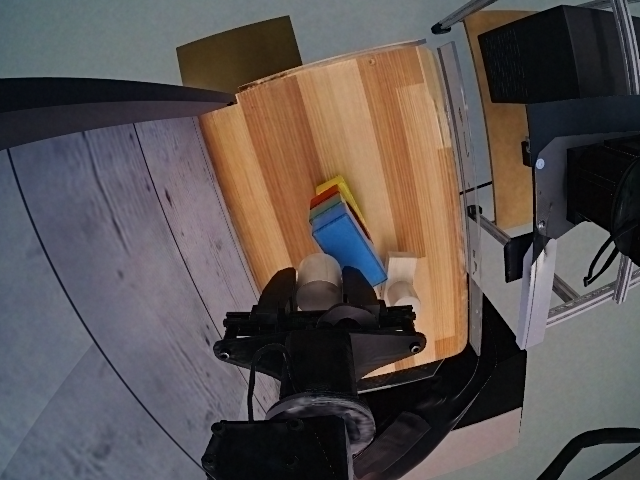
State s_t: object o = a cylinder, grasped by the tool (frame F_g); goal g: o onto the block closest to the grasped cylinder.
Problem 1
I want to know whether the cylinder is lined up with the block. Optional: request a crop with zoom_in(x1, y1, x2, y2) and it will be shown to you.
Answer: zoom_in(190, 170, 420, 400)
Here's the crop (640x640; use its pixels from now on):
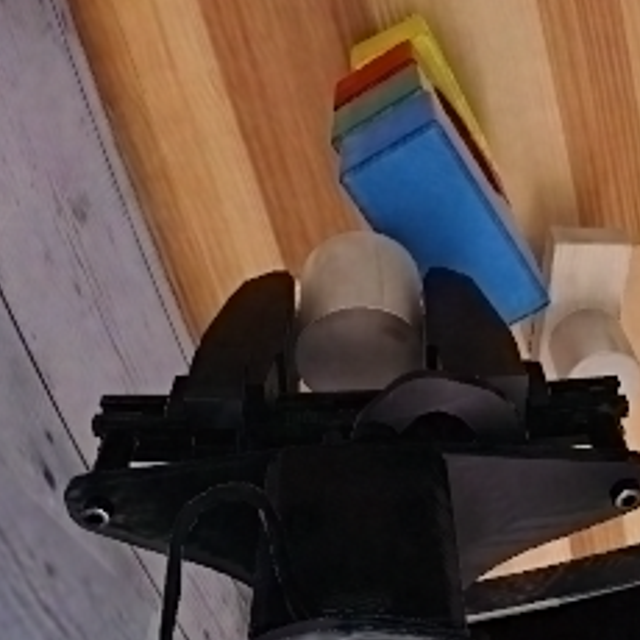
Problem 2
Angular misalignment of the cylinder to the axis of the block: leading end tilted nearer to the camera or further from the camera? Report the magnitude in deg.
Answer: 6° nearer
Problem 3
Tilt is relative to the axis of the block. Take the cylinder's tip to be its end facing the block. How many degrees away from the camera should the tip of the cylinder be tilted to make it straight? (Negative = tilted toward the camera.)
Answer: 6°
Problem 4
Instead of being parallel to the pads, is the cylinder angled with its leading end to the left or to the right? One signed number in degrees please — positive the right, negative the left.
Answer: 0
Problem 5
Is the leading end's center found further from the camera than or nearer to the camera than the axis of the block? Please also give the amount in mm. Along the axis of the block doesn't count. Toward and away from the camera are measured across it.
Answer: 2.1 mm further
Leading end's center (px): x=360, y=280
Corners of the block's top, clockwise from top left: x=336, y=179, x=437, y=119, x=553, y=305, x=459, y=356
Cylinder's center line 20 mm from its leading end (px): x=360, y=330
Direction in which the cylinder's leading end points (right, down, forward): [0.00, -0.48, 0.88]
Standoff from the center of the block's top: 10.2 mm
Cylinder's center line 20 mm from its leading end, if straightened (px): x=359, y=323
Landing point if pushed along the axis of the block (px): x=360, y=260
